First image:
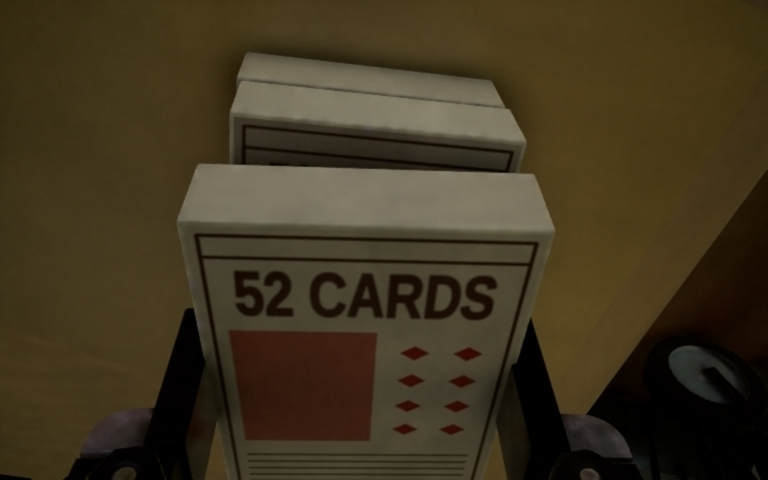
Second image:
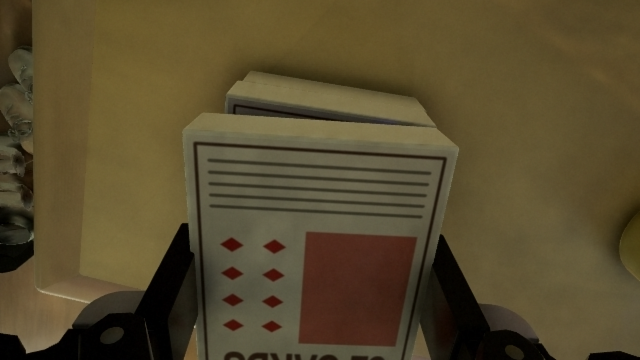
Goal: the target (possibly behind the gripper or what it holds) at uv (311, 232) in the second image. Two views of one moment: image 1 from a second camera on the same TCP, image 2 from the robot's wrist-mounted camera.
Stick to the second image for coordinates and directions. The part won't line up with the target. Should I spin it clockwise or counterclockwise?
Spin it 5° clockwise.

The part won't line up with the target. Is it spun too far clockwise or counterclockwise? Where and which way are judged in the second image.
It's spun 5° too far counterclockwise.

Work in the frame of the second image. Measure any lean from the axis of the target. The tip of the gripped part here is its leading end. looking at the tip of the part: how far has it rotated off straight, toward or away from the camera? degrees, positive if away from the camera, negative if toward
+5°
